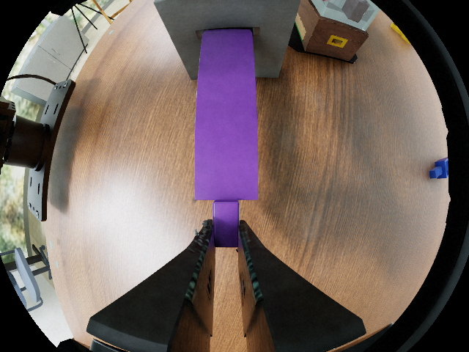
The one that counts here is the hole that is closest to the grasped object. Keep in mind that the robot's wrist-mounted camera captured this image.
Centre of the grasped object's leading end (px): x=227, y=29
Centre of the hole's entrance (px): x=227, y=32
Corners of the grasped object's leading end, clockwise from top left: x=204, y=30, x=250, y=29, x=250, y=31, x=204, y=32
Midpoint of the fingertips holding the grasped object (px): x=226, y=228
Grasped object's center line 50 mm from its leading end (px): x=226, y=85
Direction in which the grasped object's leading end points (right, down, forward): [0.00, -1.00, -0.02]
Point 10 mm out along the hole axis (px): x=227, y=40
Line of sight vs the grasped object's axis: 42°
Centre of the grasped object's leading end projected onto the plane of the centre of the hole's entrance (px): x=227, y=28
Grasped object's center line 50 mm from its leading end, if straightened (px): x=225, y=82
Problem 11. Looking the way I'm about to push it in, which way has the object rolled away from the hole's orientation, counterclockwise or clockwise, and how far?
Clockwise, 3°.
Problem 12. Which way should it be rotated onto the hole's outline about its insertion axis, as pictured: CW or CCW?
CCW
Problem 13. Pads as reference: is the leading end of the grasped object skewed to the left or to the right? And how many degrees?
0°
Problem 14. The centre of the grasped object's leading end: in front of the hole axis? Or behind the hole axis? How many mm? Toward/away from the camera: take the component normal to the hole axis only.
In front, 3.6 mm
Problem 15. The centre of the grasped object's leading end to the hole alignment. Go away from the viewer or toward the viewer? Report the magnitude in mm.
Away, 3.6 mm
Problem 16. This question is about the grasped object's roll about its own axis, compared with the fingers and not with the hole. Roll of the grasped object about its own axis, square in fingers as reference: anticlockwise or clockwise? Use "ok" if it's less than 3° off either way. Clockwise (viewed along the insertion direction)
ok
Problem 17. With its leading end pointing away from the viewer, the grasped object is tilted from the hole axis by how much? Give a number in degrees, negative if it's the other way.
-5
